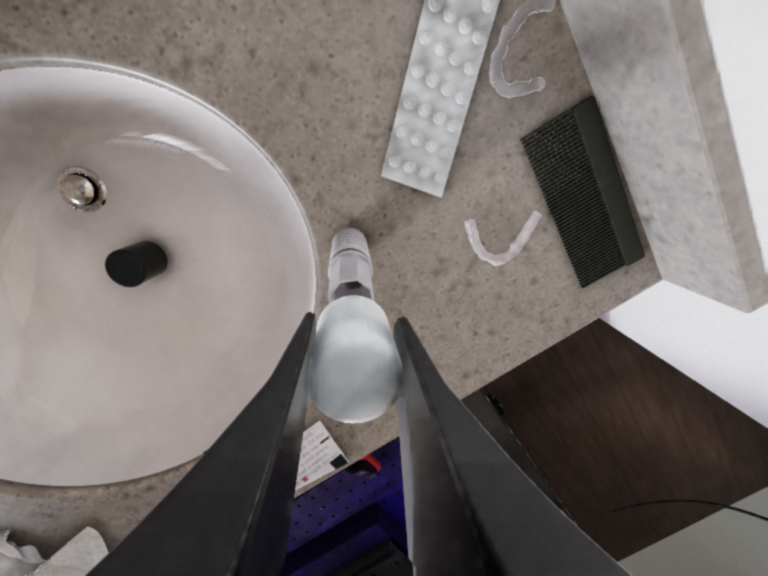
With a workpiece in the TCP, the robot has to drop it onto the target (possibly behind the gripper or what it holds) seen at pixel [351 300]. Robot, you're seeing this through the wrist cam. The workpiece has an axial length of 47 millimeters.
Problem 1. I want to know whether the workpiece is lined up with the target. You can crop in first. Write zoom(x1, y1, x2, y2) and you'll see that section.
zoom(260, 230, 460, 430)
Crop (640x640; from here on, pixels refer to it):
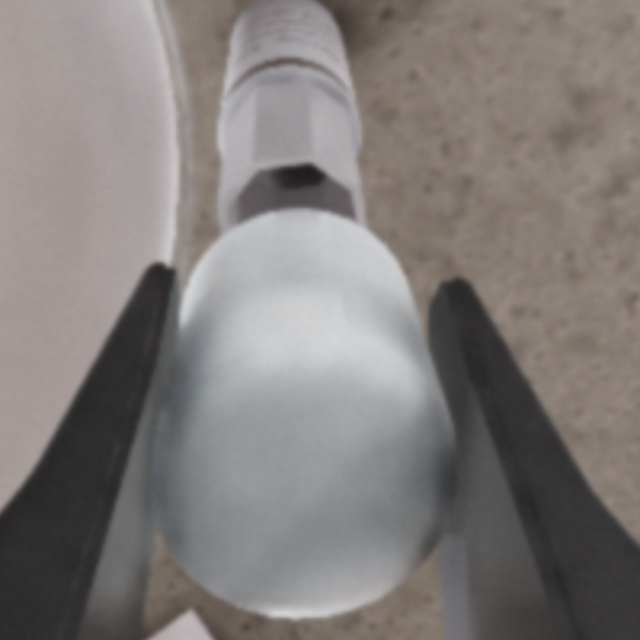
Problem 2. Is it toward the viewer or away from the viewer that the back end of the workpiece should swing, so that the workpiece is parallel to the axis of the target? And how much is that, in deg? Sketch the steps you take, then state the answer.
If it were straight, the workpiece would be seen about 27° from end-on
It's seen about 21° from end-on
Its back end leans 27 - 21 = 6° toward the viewer, so its leading end points away from the viewer
So: Away, 6°
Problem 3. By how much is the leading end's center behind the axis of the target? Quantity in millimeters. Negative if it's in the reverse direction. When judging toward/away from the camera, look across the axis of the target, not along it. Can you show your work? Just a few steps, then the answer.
Leading end at (298, 312), target at (293, 225)
Gap along the axis ≈ 32.2 mm
Pushed straight on, it lands at (294, 220)
Its miss has a component of 5.1 px toward the viewer
Scale that way ≈ 5.85 px/mm
Offset = 5.1 / 5.85 = 0.9 mm
So: -0.9
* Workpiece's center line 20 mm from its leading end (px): (300, 374)
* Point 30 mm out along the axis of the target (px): (296, 310)
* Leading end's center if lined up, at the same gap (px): (296, 318)
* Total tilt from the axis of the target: 6°
